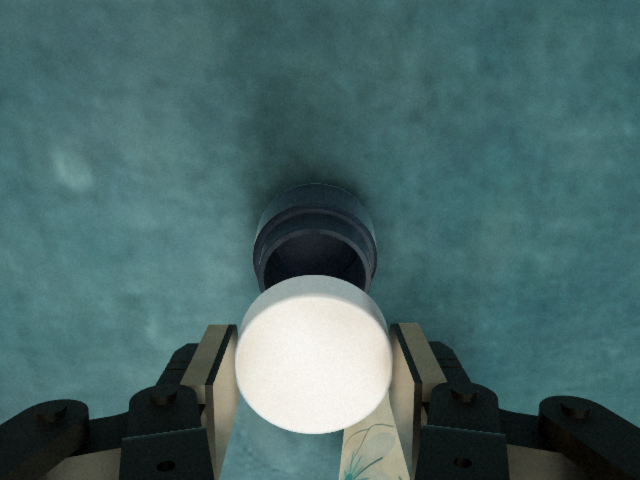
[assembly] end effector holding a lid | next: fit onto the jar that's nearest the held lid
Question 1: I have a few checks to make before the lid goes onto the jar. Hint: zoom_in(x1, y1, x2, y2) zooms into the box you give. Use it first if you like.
zoom_in(200, 170, 470, 440)
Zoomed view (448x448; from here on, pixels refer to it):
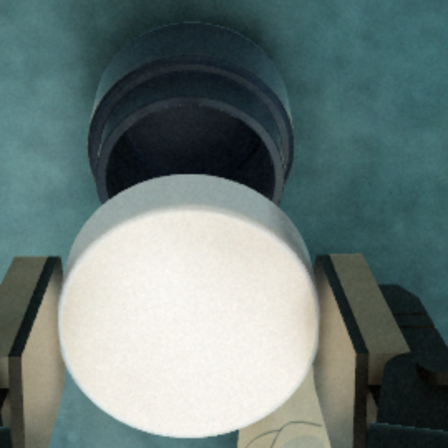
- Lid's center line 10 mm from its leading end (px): [189, 320]
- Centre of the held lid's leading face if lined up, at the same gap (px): [187, 287]

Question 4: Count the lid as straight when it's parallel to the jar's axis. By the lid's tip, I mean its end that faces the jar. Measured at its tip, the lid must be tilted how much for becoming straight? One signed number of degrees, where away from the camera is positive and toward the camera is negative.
-8°

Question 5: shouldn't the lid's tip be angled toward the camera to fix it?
yes
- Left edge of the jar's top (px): [94, 178]
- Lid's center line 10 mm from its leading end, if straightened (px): [188, 328]
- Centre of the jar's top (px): [190, 180]
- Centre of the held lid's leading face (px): [189, 288]
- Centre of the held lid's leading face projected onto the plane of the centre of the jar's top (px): [191, 181]
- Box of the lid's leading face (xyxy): [64, 173, 313, 394]
